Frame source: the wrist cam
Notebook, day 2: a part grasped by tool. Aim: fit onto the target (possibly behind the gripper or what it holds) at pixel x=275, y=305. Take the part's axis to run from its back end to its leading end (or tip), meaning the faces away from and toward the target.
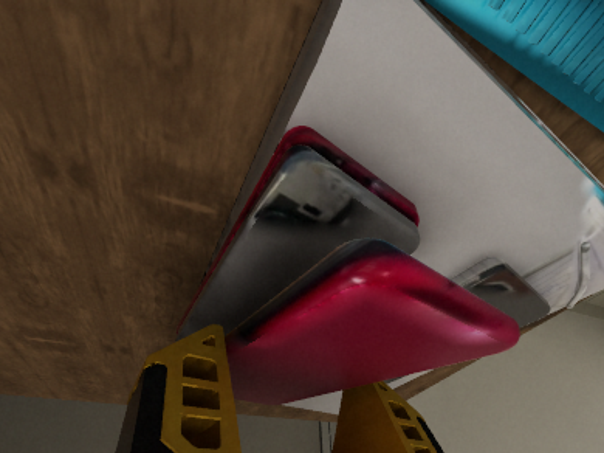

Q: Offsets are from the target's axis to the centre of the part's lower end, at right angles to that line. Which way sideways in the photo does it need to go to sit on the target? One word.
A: left

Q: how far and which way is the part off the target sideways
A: 9.5 mm right

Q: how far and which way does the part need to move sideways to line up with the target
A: 9.5 mm left

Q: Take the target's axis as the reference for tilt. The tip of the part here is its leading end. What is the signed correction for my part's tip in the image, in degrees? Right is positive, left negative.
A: -5°

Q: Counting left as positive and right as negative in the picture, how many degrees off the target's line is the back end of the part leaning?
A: 5°

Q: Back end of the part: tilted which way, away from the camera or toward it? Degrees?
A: Away from the camera, 10°

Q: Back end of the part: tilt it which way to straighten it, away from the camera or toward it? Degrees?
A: Toward the camera, 10°

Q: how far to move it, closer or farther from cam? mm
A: farther, 12.2 mm

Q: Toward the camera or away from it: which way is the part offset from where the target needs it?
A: Toward

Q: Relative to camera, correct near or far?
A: Far
